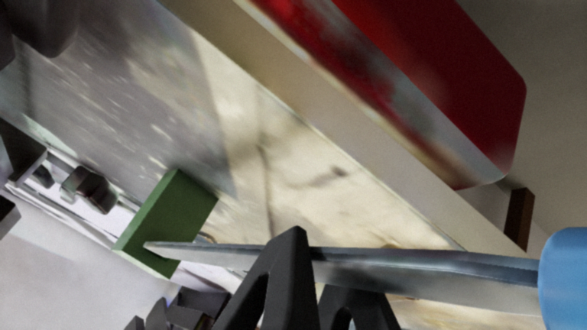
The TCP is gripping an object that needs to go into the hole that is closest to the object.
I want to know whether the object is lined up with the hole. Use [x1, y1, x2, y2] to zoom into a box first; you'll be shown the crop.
[100, 200, 200, 300]
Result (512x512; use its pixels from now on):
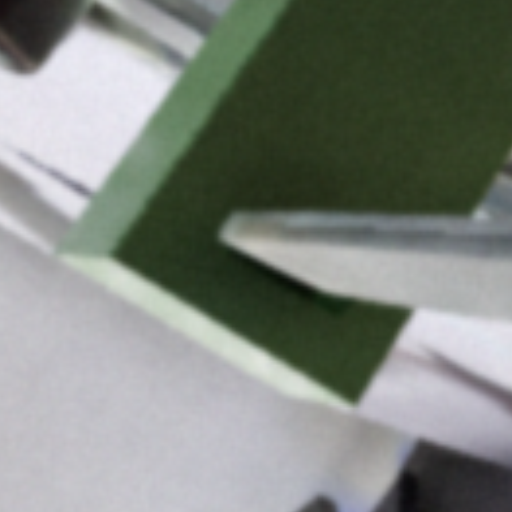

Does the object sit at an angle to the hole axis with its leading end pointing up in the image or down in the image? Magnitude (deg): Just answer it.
up, 1°

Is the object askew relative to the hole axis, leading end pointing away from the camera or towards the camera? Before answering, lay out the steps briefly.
If it were straight, the object would be seen about 19° from end-on
It's seen about 13° from end-on
Its rear end leans 19 - 13 = 6° towards the camera, so its leading end points away from the camera
=> away

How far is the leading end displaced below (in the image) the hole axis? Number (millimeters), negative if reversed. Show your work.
Leading end at (283, 252), hole at (295, 266)
Gap along the axis ≈ 6.6 mm
Pushed straight in, it lands at (267, 252)
Its miss has a component of 12.5 px up in the image
Scale that way ≈ 7.31 px/mm
Offset = 12.5 / 7.31 = 1.7 mm
=> -1.7

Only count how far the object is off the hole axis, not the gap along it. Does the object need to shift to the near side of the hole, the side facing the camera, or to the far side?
far

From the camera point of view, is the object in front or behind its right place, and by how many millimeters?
In front, 4.3 mm

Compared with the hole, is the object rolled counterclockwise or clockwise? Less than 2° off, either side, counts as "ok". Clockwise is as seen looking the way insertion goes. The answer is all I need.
counterclockwise

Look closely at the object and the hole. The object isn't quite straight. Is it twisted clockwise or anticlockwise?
anticlockwise

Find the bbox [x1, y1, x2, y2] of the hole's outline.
[223, 210, 364, 321]

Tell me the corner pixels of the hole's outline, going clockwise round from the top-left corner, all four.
(248, 210), (364, 284), (341, 321), (223, 247)

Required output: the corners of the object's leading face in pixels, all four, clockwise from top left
(233, 208), (348, 267), (332, 296), (215, 238)

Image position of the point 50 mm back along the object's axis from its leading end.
(386, 264)

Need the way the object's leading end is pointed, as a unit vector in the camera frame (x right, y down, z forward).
[-0.53, 0.15, 0.83]

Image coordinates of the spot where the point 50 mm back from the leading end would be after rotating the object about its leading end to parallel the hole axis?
(428, 261)
